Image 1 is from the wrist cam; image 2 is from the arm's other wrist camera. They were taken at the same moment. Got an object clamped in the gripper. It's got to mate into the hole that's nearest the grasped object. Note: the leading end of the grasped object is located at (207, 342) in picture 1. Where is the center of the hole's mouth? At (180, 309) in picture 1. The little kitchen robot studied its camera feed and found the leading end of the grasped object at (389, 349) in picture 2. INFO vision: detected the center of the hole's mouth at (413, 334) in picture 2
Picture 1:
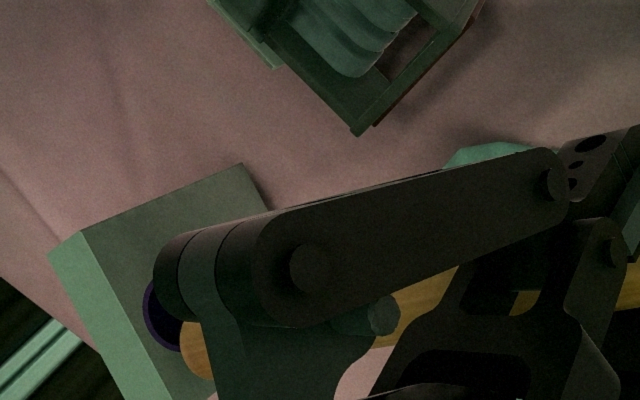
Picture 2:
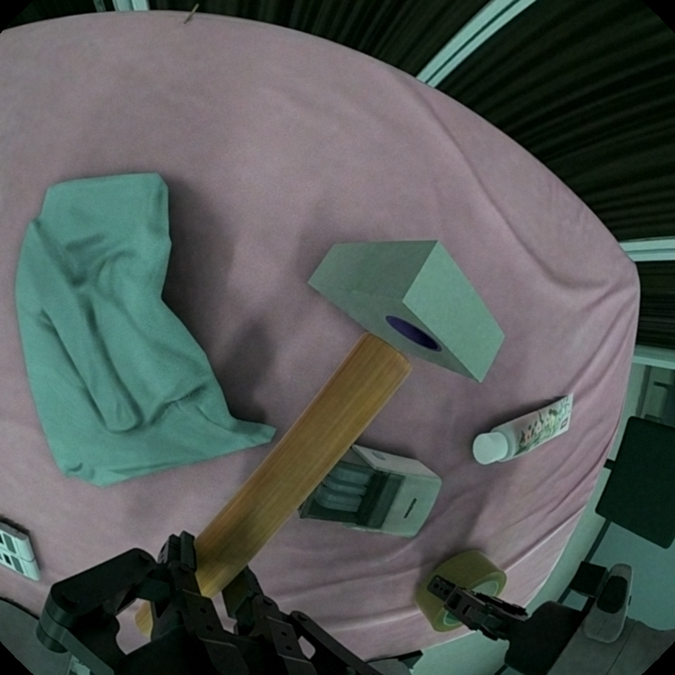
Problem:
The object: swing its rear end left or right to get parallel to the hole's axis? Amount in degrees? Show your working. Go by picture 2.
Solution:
Leading end at (389, 349)
50 mm back along its center line: (320, 437)
If it were straight, that would be at (329, 443)
The difference has a component of 11.0 px left
At about 2.24 px/mm, that's 11.0 / 2.24 = 4.9 mm
Its rear end leans asin(4.9 / 50) = 6° that way, so its leading end points right
Answer: 6 degrees right

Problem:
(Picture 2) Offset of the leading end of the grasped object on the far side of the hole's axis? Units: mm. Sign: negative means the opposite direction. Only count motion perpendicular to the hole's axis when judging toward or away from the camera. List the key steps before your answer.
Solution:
Picture 2: leading end at (389, 349), hole at (413, 334)
Picture 1: leading end at (207, 342), hole at (180, 309)
Let g be the gap along the axis, d the offset away from picture 2's camera, and s the offset to the right in picture 2
s ≈ -5.9 mm
In picture 2 it looks 11.1 mm out along the axis: 0.98 g + 0.22 d = 11.1
In picture 1 it looks 14.7 mm across the axis (down is positive): -0.77 d - 0.64 s = 14.7
Solving: g = 14.5 mm, d = -14.2 mm
Answer: -14.2
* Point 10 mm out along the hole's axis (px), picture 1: (195, 303)
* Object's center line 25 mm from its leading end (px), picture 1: (254, 331)
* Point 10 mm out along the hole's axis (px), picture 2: (403, 351)
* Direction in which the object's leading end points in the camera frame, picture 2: [0.62, -0.78, 0.07]
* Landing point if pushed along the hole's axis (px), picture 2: (406, 321)
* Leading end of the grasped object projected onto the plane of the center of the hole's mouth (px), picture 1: (185, 349)

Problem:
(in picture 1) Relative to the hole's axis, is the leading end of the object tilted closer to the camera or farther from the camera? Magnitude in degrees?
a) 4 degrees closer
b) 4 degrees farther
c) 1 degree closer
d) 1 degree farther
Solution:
a

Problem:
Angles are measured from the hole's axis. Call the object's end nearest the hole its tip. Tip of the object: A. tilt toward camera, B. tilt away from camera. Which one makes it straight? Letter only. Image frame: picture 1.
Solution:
B

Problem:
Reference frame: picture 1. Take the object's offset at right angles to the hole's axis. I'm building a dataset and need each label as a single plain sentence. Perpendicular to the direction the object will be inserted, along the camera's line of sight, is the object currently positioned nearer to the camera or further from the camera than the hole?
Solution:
It is positioned nearer to the camera.

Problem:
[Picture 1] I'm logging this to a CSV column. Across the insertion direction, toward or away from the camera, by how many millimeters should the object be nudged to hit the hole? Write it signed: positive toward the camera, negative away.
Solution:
-3.7
